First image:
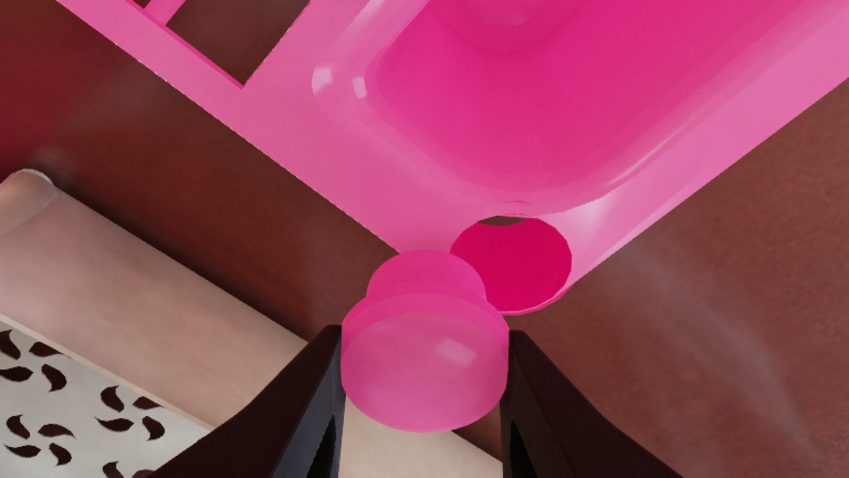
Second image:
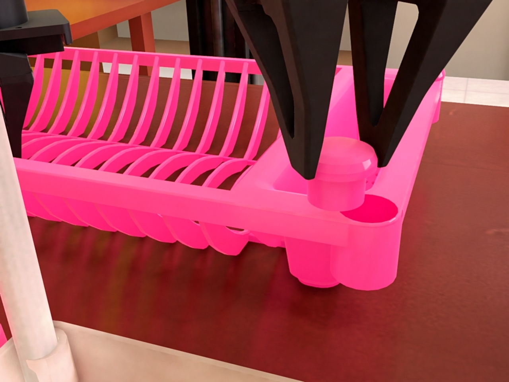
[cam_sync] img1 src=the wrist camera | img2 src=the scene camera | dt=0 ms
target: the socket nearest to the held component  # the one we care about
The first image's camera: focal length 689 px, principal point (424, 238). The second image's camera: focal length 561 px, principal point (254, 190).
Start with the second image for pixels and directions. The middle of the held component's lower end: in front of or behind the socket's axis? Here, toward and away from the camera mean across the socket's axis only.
In front
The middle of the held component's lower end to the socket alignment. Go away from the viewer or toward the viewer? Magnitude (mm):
9 mm away
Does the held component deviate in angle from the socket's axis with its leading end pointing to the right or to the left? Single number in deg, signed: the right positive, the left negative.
0
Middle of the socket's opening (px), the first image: (509, 264)
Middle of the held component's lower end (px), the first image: (426, 298)
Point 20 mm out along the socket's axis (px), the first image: (517, 334)
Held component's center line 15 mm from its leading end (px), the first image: (424, 355)
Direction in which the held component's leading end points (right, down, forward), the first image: [0.02, -0.56, 0.83]
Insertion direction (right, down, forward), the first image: [0.03, -0.57, 0.82]
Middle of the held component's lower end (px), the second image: (335, 197)
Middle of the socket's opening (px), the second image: (367, 208)
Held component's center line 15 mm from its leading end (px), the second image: (337, 162)
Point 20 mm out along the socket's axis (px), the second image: (370, 163)
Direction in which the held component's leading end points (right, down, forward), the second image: [0.02, 0.89, 0.45]
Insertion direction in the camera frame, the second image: [0.03, 0.89, 0.46]
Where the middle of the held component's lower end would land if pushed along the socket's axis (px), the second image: (334, 217)
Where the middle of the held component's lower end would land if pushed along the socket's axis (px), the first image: (427, 268)
